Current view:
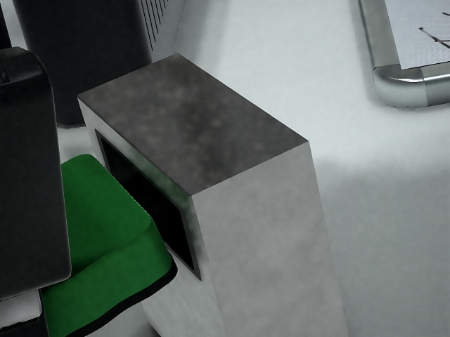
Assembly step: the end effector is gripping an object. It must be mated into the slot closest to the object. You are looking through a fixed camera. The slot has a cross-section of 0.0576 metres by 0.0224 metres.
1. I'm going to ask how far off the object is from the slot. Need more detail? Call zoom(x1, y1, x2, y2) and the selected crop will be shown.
zoom(40, 87, 290, 337)
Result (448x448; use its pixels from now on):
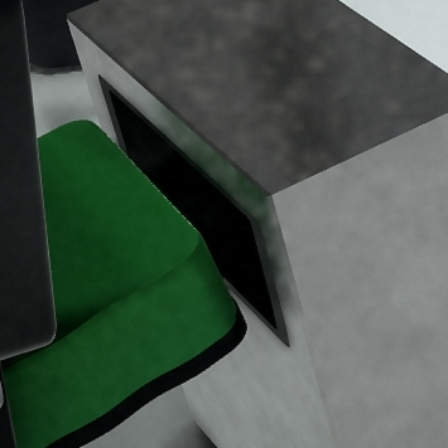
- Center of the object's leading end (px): [170, 217]
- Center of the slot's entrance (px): [190, 205]
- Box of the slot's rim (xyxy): [109, 92, 276, 324]
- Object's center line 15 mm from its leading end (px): [90, 266]
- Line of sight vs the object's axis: 83°
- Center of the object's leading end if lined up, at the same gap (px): [162, 218]
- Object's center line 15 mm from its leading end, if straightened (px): [86, 256]
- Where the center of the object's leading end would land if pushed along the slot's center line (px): [198, 204]
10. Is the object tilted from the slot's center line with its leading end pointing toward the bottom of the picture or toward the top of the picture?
Up
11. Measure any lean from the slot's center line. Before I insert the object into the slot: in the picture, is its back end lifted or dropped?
Dropped
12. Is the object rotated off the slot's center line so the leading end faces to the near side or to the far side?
Near side
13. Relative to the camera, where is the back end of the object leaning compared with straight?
Away from the camera
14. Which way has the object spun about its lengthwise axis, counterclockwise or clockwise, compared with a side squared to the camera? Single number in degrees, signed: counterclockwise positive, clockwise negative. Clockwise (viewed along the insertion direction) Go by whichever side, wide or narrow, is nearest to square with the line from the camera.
-33
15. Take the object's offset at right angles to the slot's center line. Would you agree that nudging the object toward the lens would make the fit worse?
Yes
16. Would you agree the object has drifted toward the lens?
Yes
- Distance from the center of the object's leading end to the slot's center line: 5 mm
